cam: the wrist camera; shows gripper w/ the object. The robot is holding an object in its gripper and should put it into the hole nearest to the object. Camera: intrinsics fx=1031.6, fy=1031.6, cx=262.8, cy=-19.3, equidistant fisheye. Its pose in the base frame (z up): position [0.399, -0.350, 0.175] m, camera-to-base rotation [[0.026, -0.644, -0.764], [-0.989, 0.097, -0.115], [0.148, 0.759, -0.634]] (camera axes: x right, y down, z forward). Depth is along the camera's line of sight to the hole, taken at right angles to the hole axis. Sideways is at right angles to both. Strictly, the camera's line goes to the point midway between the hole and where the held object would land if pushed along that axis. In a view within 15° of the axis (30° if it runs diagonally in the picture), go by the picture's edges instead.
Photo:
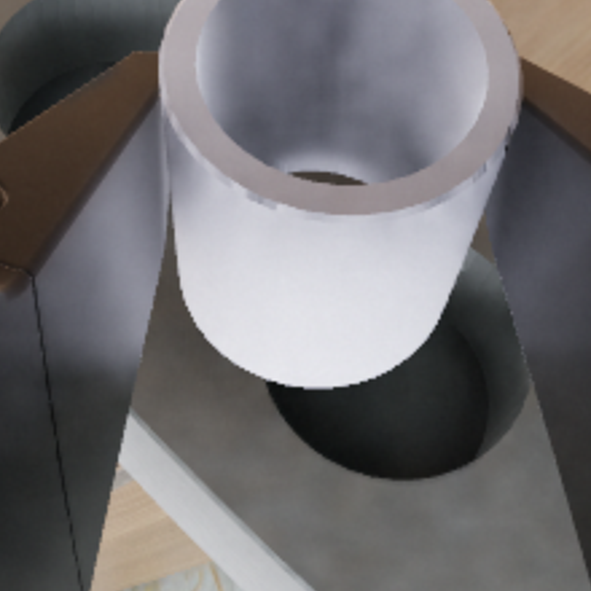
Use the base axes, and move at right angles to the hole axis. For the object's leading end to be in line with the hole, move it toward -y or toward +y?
-y
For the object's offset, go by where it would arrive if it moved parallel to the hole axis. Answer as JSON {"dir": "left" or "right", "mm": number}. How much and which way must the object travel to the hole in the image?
{"dir": "right", "mm": 14.3}
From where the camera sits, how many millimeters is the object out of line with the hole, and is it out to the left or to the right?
14.3 mm, to the left
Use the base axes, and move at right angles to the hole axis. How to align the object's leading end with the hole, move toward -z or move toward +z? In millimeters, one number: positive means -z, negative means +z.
-6.1
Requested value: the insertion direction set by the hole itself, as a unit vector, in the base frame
[-1.00, 0.05, 0.00]
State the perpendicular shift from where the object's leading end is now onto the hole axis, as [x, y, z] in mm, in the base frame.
[-0.6, -13.1, 6.1]
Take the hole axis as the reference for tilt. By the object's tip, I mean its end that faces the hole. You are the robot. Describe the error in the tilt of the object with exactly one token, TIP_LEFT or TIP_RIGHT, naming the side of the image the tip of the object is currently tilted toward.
TIP_RIGHT
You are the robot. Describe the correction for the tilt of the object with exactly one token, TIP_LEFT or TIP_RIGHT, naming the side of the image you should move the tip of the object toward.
TIP_LEFT
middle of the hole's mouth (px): (399, 345)
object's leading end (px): (315, 262)
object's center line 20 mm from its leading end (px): (327, 178)
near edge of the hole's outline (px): (350, 470)
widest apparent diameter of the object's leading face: 271 px
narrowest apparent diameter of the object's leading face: 238 px
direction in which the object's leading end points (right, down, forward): [-0.02, 0.67, 0.74]
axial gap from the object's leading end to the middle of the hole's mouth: 18.9 mm
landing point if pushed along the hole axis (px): (299, 318)
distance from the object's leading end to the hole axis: 14.4 mm
